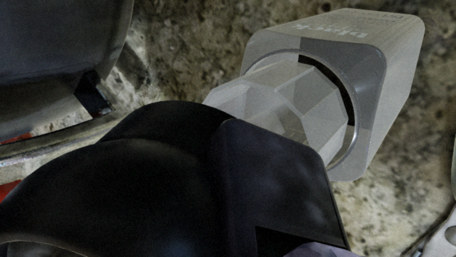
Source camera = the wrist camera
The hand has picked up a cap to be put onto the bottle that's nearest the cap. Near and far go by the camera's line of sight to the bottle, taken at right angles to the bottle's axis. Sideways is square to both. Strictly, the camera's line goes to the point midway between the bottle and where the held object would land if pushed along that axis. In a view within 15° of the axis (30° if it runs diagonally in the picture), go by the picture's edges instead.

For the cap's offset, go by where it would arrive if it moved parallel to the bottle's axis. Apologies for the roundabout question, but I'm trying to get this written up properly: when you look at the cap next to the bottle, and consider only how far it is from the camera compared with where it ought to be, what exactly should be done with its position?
Move it farther from the camera

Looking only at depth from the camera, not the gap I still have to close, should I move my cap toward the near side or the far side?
Toward the far side.

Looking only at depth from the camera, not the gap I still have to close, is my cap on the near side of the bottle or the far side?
It's on the near side.

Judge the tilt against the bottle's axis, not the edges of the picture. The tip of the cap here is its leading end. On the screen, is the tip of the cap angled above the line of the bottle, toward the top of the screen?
Yes
